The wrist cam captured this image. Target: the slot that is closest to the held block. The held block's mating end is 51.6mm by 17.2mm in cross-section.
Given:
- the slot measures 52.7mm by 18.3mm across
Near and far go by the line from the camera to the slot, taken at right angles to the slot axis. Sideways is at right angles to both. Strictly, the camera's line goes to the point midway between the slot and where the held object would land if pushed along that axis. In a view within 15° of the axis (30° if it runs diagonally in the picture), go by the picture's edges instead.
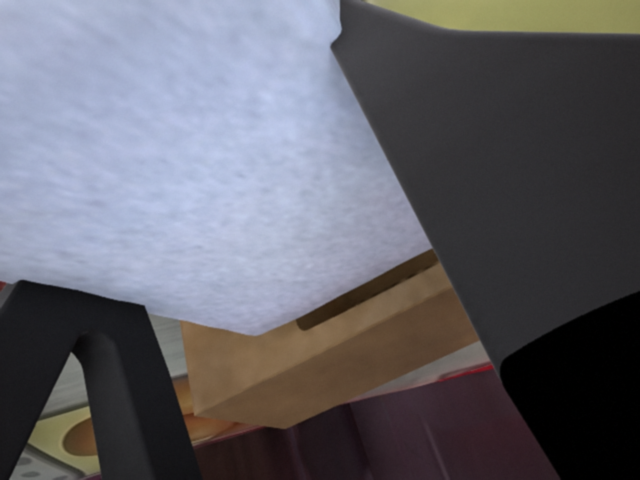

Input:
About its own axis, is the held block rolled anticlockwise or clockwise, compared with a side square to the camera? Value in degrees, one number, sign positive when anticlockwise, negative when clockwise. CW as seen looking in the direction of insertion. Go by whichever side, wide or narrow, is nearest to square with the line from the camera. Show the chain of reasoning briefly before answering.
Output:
Across its leading end, its midline runs from [246, 304] to [469, 188]
Square to the camera, that would run from [284, 360] to [417, 139]
So it's rolled about 35° clockwise
Final answer: -35

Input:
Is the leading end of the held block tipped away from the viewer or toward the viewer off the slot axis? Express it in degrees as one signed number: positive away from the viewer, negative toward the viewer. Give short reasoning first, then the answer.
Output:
Leading end at [350, 250]
50 mm back along its center line: [198, 158]
If it were straight, that would be at [166, 132]
The difference has a component of 36.9 px toward the viewer
At about 4.76 px/mm, that's 36.9 / 4.76 = 7.8 mm
Its tail end leans asin(7.8 / 50) = 9° that way, so its leading end points away from the viewer
Final answer: +9

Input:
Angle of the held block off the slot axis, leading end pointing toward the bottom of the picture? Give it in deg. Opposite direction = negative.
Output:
-1

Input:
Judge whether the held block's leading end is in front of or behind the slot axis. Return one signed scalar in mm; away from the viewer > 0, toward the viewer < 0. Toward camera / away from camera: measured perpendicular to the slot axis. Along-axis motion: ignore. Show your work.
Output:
Leading end at [350, 250], slot at [384, 249]
Gap along the axis ≈ 16.0 mm
Pushed straight in, it lands at [386, 273]
Its miss has a component of 14.9 px toward the viewer
Scale that way ≈ 3.88 px/mm
Offset = 14.9 / 3.88 = 3.8 mm
Final answer: -3.8
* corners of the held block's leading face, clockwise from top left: [235, 269], [450, 153], [488, 226], [257, 340]
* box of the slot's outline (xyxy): [281, 156, 511, 335]
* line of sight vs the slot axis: 33°
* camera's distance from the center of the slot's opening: 13.5 cm
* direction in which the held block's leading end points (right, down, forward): [0.43, 0.24, 0.87]
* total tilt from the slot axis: 9°
